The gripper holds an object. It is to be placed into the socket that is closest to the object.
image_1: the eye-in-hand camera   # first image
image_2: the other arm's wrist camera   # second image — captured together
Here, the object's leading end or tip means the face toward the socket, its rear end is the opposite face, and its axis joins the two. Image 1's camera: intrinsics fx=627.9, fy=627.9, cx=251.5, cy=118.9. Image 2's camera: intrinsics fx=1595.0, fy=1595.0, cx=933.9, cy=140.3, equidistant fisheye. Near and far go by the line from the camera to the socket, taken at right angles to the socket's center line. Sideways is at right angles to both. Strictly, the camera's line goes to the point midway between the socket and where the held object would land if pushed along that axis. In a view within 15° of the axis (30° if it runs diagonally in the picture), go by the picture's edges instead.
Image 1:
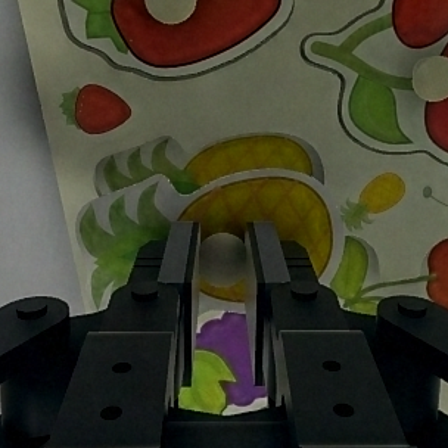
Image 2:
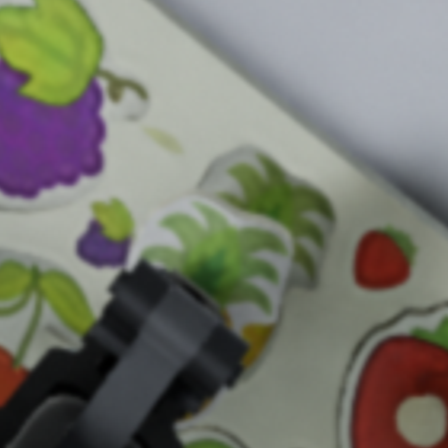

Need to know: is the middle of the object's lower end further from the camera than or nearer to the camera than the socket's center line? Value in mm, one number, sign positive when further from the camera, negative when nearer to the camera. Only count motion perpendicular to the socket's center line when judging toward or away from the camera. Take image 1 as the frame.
-2.0
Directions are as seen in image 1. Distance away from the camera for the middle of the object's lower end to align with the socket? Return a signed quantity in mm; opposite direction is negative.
2.0
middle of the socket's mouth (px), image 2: [231, 273]
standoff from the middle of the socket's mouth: 29.4 mm
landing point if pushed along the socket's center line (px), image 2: [237, 277]
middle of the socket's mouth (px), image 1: [213, 194]
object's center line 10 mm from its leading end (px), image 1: [212, 248]
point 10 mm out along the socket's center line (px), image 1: [213, 211]
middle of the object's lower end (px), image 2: [186, 314]
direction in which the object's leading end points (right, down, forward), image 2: [-0.28, -0.45, 0.85]
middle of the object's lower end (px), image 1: [213, 241]
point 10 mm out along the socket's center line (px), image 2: [214, 285]
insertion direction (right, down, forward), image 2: [0.02, -0.22, 0.98]
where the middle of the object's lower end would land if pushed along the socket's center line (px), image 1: [212, 189]
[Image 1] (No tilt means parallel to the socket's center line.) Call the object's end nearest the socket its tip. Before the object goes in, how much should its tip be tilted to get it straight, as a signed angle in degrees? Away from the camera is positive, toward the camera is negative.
-23°
